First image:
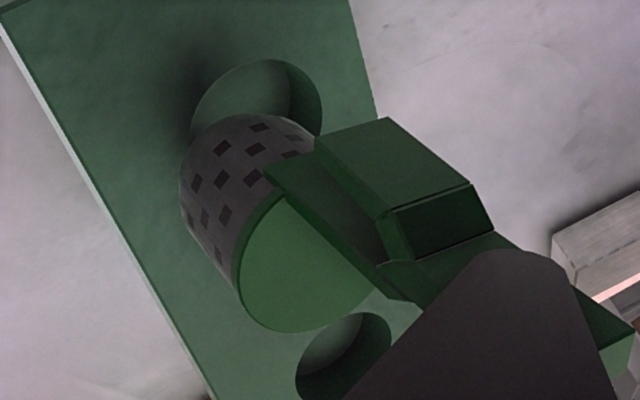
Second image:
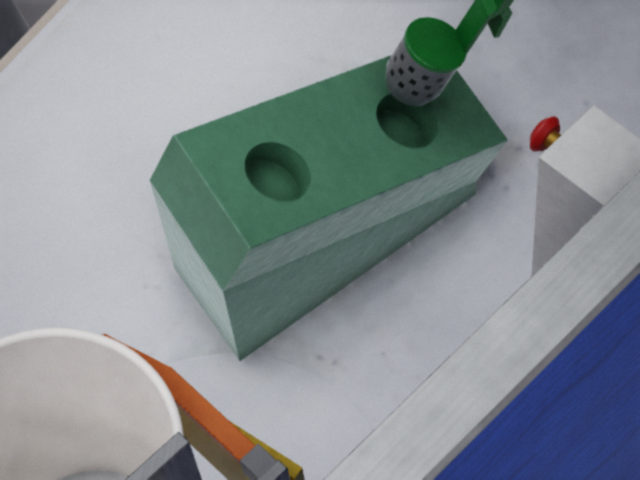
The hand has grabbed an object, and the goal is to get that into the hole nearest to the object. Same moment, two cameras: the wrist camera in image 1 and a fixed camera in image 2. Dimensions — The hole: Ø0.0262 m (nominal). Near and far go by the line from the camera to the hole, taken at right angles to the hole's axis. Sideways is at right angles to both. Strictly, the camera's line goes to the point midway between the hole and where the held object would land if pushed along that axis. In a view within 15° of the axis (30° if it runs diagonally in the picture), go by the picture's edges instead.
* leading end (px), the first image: (237, 171)
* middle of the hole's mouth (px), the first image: (258, 131)
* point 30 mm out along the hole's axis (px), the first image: (350, 205)
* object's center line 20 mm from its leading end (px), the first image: (296, 230)
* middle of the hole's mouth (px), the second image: (407, 120)
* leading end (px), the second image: (408, 85)
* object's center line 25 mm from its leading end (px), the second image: (434, 46)
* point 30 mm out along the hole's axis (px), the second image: (437, 75)
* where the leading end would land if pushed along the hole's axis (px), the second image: (398, 101)
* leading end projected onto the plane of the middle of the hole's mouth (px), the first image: (211, 146)

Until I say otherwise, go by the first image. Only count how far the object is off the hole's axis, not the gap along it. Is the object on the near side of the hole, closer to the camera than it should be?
Yes
